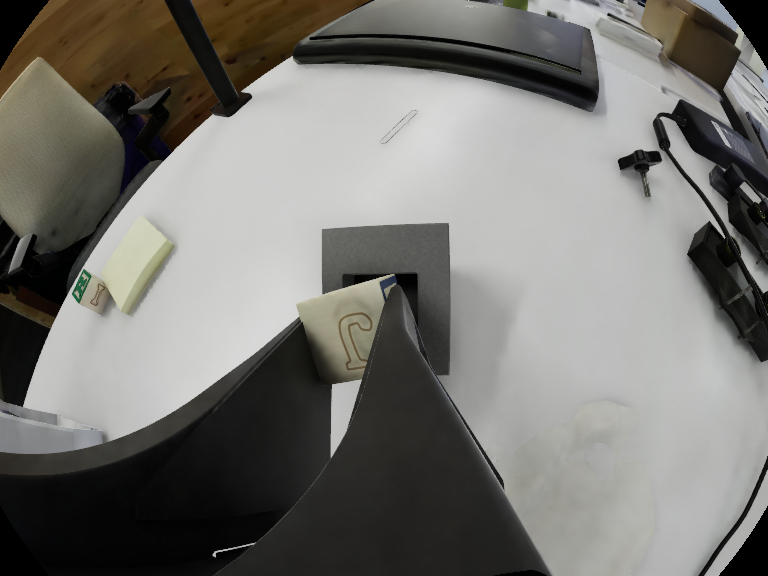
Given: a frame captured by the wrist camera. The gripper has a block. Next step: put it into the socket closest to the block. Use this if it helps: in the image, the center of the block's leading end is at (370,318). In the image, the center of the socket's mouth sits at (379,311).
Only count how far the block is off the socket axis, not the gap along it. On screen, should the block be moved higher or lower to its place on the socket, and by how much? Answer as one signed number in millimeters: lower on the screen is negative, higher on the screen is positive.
+2.5 mm
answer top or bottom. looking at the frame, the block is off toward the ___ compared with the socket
bottom
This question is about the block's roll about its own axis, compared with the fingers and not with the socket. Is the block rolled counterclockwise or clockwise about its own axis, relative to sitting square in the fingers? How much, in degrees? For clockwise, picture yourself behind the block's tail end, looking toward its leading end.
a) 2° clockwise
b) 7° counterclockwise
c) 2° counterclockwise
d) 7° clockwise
c
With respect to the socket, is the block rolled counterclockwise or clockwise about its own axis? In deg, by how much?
15° counterclockwise
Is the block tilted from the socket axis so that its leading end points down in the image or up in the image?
Up
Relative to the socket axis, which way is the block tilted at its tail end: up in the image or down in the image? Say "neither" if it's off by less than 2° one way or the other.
Down
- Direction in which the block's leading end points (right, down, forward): [0.20, -0.11, 0.97]
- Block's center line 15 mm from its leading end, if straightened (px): (360,322)
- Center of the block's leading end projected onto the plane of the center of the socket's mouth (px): (372,317)
